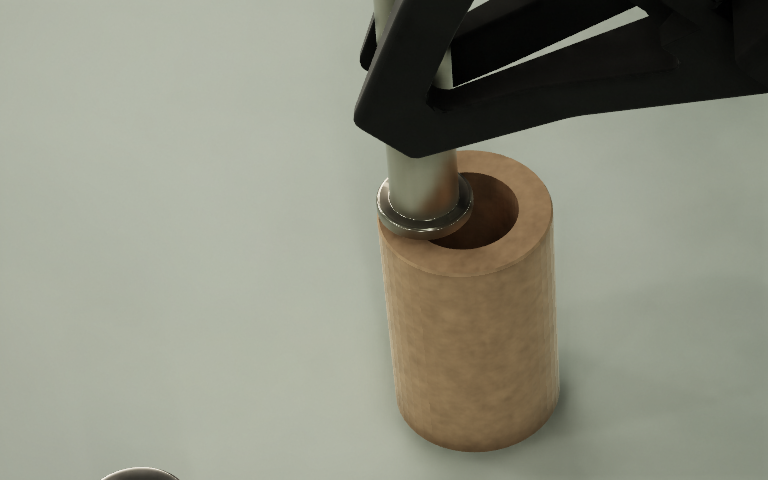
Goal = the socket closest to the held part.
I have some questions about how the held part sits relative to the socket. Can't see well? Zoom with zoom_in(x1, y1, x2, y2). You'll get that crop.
zoom_in(290, 30, 600, 340)
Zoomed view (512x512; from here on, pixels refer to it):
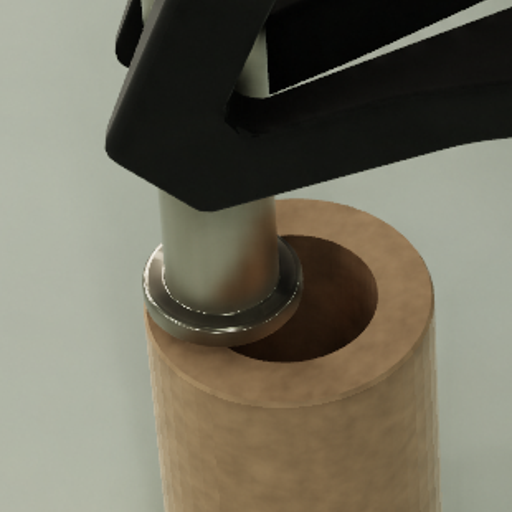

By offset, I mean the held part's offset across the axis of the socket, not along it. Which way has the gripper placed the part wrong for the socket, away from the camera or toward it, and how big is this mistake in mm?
Away from the camera, 1 mm.

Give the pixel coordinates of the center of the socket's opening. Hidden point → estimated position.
[288, 297]

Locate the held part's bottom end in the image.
[223, 292]

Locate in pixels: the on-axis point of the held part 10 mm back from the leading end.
[218, 228]

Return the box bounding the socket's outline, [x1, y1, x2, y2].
[198, 235, 378, 362]

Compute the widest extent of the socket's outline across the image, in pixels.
179 px

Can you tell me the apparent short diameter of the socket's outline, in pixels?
127 px

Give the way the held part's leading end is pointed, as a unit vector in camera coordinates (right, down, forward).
[0.06, 0.69, 0.72]

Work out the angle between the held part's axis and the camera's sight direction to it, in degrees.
44.6°

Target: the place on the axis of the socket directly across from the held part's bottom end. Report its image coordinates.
[288, 295]

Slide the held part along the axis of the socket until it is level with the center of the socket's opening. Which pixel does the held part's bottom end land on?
[223, 294]
